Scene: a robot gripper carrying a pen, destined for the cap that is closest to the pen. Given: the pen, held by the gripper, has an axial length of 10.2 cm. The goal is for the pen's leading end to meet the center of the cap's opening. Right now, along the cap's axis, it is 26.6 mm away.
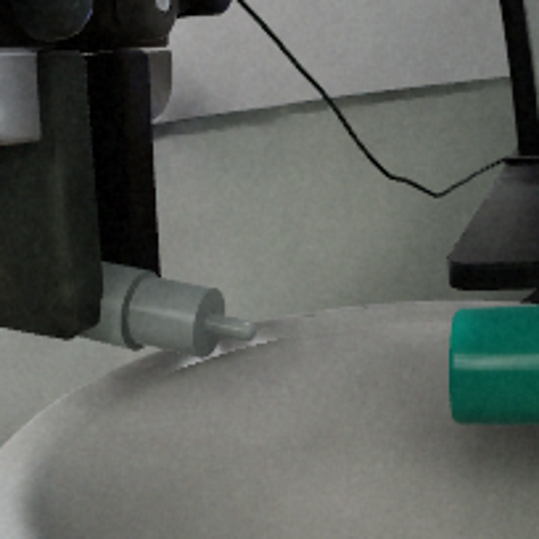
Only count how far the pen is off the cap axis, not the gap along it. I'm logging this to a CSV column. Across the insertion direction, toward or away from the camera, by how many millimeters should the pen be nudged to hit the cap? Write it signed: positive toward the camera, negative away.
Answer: 6.5
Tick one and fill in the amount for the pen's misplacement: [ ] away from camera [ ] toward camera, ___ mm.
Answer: Away from camera, 6.5 mm
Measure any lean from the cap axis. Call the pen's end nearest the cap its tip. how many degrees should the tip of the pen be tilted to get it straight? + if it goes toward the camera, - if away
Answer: +3°
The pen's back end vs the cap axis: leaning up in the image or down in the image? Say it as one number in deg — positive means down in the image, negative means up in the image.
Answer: -11
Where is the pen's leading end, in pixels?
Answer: (255, 333)
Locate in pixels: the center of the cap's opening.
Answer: (457, 366)
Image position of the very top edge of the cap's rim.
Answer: (457, 315)
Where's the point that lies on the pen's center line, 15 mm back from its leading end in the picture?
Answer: (154, 311)
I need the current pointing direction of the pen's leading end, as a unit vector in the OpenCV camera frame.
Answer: [0.88, 0.15, -0.44]
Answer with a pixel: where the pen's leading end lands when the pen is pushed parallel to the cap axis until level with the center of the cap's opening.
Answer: (464, 330)
